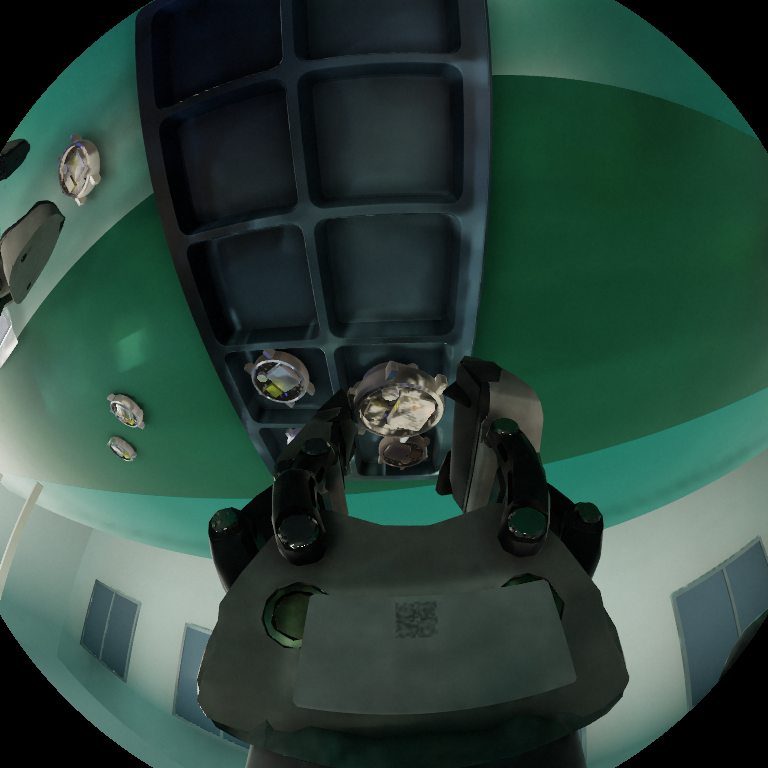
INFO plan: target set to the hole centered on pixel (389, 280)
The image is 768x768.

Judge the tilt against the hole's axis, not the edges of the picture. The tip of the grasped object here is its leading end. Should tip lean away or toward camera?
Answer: away
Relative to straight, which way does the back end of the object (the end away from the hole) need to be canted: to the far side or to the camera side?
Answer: Camera side
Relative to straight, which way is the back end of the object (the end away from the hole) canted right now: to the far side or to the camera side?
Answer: Far side
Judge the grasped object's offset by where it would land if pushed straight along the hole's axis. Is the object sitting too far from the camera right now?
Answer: Yes
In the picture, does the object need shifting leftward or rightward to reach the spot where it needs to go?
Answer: It needs shifting leftward.
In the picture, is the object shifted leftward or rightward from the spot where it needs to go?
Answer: It's shifted rightward.
